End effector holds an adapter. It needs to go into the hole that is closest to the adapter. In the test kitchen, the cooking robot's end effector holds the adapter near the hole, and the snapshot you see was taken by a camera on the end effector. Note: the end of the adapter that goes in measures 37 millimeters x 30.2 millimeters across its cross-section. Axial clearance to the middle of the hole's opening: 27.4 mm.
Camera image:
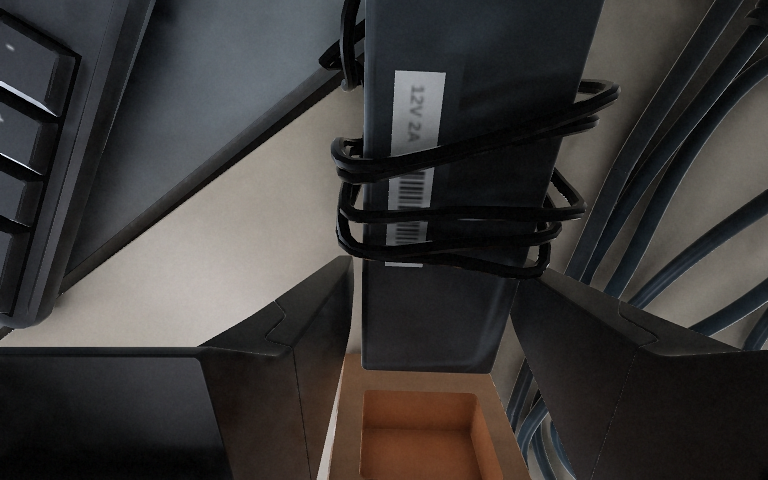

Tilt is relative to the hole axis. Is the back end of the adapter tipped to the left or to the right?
right

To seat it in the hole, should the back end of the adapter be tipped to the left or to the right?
left

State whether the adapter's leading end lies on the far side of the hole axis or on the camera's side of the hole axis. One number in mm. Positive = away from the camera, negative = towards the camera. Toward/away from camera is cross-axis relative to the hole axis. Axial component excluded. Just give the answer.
10

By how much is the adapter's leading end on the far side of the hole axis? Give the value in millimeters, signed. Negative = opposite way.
10

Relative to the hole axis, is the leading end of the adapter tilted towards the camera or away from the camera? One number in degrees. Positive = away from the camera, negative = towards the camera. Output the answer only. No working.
12

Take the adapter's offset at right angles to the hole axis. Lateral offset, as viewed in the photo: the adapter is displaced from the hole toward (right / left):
Left

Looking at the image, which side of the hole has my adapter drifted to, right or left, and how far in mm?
Left, 4 mm

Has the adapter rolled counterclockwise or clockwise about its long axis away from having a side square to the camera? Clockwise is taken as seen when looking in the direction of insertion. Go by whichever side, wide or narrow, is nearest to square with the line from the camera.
Counterclockwise
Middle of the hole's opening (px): (425,430)
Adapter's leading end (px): (422,334)
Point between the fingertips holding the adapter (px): (422,272)
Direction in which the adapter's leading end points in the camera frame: [-0.04, 0.84, 0.54]
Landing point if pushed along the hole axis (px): (415,402)
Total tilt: 12°
